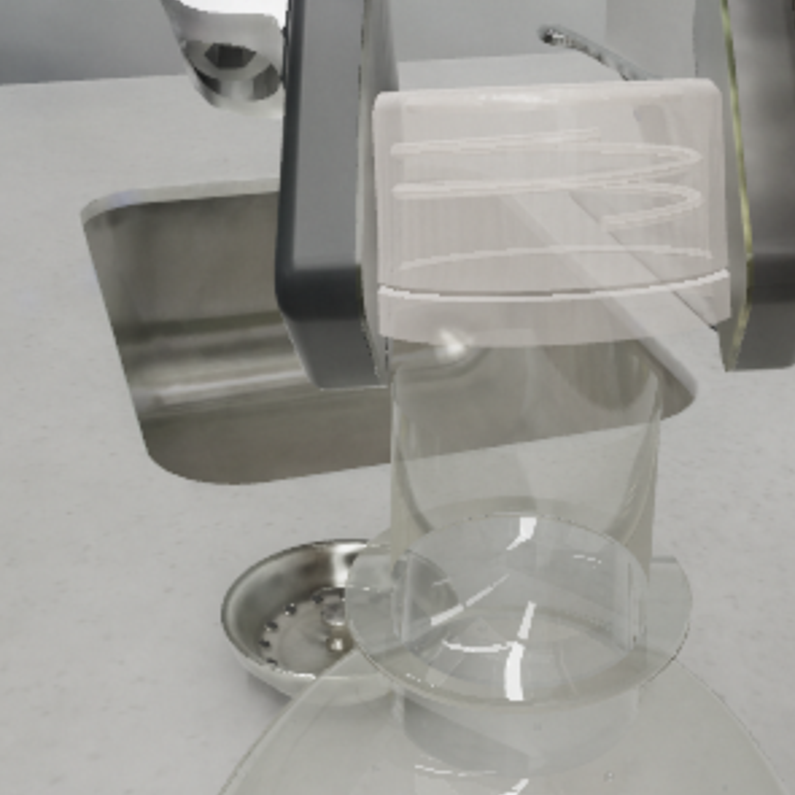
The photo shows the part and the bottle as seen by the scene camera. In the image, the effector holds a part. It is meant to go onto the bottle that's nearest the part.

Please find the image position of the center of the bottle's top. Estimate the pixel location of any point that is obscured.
(519, 573)

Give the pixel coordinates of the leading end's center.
(553, 314)

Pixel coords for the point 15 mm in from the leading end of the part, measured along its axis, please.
(546, 139)

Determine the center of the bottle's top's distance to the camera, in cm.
14.7 cm

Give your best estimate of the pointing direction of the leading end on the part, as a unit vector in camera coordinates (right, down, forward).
[0.04, 1.00, 0.05]

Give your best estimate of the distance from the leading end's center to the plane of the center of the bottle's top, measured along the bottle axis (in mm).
25.2 mm

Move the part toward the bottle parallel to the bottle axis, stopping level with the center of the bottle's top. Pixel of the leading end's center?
(541, 569)

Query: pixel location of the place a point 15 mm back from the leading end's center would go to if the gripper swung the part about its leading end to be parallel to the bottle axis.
(561, 147)

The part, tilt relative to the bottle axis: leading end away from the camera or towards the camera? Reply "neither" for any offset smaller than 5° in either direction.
Towards

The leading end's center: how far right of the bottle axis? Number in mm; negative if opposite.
2.0

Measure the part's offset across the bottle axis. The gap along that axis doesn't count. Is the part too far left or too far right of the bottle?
right

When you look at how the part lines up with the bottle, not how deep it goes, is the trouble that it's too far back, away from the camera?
Yes

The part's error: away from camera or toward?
Away from the camera.
